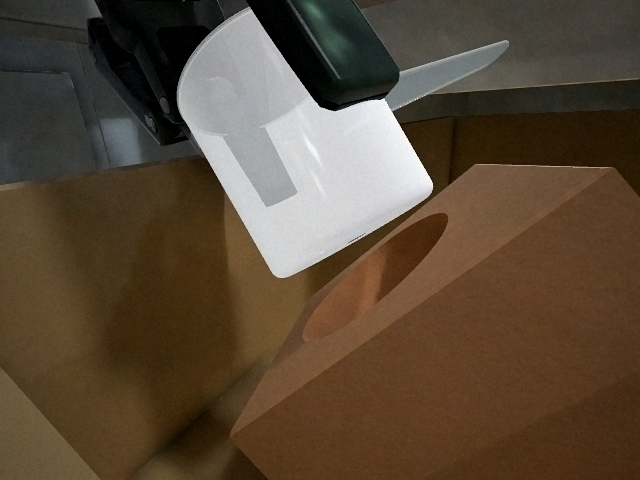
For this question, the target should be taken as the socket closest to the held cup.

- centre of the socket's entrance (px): (370, 273)
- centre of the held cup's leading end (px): (356, 239)
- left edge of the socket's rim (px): (302, 332)
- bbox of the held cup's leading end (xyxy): [279, 192, 436, 281]
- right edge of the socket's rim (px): (440, 212)
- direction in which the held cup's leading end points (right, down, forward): [0.49, 0.87, -0.09]
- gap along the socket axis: 9.4 mm
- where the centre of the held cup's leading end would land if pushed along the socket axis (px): (380, 267)
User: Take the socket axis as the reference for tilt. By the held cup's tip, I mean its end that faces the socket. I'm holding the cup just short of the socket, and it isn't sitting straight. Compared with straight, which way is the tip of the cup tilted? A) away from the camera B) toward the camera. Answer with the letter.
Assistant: B
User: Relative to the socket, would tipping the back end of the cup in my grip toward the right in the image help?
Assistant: No
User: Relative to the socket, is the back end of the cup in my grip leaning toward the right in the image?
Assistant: Yes
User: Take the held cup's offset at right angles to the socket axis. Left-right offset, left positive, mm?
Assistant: -3.1 mm
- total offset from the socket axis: 3.7 mm
